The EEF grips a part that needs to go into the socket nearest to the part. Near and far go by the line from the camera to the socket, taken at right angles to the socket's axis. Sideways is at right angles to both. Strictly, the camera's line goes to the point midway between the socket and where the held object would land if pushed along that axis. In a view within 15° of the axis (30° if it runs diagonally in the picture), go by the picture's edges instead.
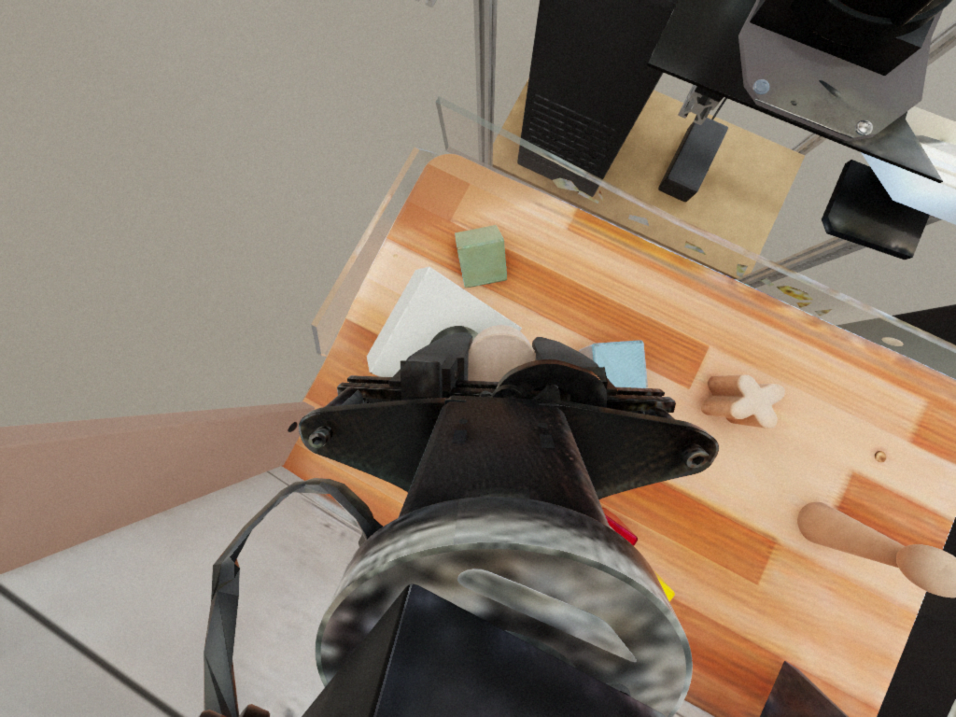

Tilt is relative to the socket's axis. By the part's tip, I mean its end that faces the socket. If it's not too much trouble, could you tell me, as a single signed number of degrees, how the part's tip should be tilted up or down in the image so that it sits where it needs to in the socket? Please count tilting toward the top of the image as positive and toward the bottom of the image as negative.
-12°

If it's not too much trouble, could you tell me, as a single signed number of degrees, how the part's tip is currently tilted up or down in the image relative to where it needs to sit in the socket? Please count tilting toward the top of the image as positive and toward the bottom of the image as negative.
+12°

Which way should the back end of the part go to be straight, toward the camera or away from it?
Away from the camera, by 22°.

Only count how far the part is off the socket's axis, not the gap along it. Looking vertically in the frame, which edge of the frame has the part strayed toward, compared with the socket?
The top edge

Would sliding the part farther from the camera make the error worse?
Yes
